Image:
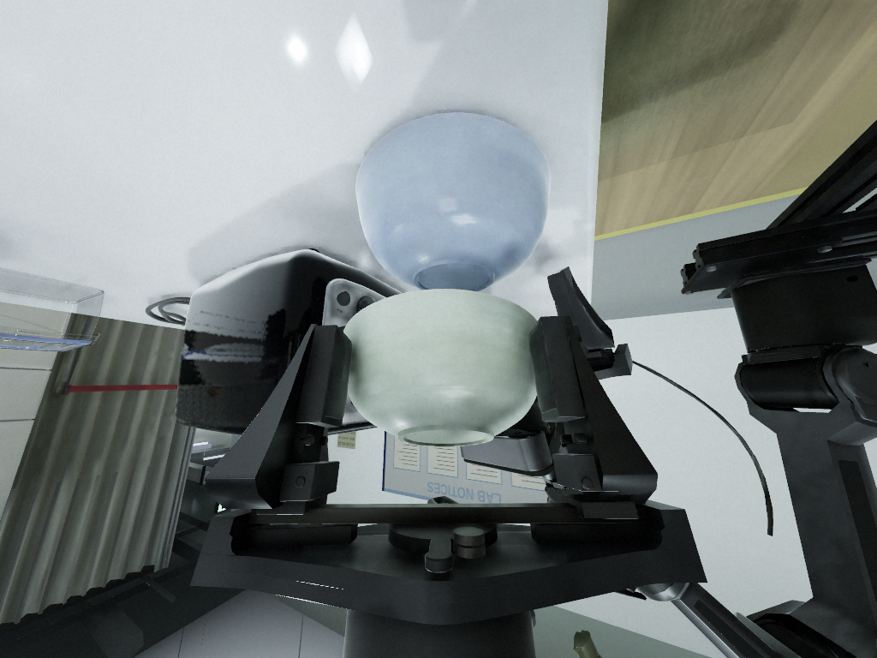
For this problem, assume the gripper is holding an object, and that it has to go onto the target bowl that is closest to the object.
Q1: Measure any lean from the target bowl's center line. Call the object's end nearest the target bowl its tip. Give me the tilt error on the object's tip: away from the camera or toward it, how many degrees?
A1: Away from the camera, 19.3°
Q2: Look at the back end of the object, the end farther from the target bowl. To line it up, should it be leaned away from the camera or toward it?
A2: Away
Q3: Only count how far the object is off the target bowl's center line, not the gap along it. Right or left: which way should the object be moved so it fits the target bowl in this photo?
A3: right
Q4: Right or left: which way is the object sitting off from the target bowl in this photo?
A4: left
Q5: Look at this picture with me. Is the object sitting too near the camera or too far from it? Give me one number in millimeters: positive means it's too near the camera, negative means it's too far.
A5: -14.2 mm
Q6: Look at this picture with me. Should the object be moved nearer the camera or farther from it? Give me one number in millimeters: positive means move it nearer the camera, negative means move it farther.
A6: +14.2 mm
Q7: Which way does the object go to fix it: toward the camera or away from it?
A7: Toward the camera, 14.2 mm.
